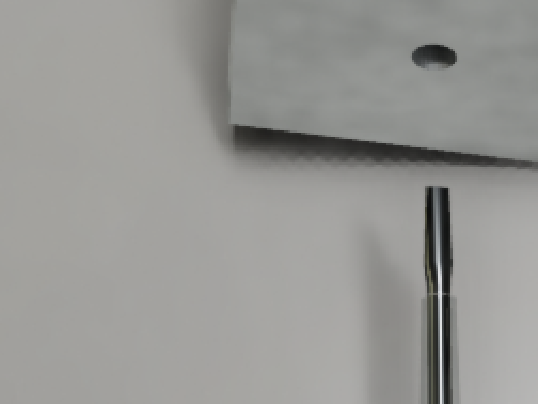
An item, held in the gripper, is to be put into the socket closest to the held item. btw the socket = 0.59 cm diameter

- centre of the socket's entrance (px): (434, 57)
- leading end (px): (437, 187)
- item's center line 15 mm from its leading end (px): (438, 308)
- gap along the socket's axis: 19.3 mm
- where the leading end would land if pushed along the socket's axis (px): (437, 50)
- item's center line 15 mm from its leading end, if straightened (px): (437, 303)
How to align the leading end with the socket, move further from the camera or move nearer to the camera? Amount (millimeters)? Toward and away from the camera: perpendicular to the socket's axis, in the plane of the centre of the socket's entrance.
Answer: 1.5 mm further
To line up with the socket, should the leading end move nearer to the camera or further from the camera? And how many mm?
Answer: 1.5 mm further
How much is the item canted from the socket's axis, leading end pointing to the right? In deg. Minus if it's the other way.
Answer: -0.5
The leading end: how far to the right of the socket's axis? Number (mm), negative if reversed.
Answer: 0.4
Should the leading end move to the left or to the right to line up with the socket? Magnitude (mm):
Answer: 0.4 mm left
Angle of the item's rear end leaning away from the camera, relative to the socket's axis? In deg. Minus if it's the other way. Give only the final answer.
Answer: 10.2
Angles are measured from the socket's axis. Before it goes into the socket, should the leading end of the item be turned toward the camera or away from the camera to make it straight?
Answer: away
